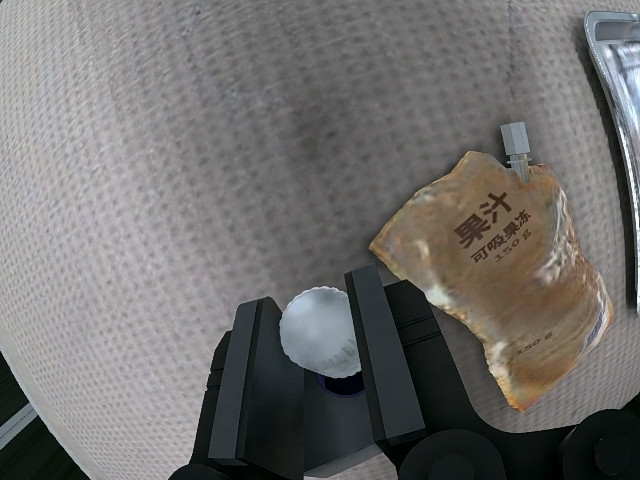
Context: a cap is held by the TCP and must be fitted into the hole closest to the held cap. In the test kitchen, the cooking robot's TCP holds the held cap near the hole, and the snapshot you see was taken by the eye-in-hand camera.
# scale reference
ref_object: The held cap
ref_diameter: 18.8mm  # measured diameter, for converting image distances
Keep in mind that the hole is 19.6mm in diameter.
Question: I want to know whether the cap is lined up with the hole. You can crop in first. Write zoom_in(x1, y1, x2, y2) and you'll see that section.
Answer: zoom_in(250, 270, 430, 450)
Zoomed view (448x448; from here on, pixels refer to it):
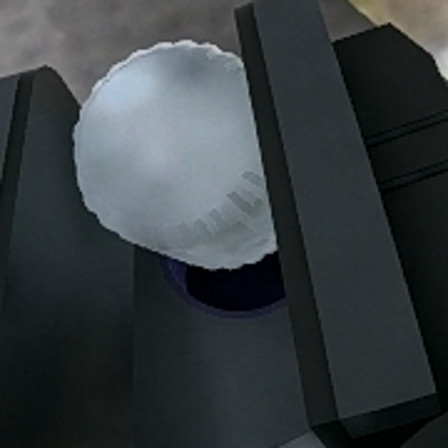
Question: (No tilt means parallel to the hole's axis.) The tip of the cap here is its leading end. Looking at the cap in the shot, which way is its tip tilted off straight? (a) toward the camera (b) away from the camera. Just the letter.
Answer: b
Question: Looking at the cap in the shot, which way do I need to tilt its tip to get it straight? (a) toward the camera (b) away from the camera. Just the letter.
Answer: a
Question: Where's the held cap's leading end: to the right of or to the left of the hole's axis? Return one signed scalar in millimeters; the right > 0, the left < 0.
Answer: 0
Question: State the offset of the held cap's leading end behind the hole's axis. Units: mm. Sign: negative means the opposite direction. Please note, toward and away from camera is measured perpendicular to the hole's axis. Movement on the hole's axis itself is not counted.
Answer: 0
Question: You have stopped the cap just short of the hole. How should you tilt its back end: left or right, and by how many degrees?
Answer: Right, 9.4°
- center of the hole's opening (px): x=242, y=238
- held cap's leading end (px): x=225, y=185
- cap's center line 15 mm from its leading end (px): x=184, y=151
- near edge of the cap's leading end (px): x=258, y=262
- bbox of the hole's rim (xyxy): [165, 169, 320, 310]
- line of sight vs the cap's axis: 18.8°
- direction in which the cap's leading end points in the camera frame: [0.31, 0.51, 0.80]
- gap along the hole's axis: 15 mm
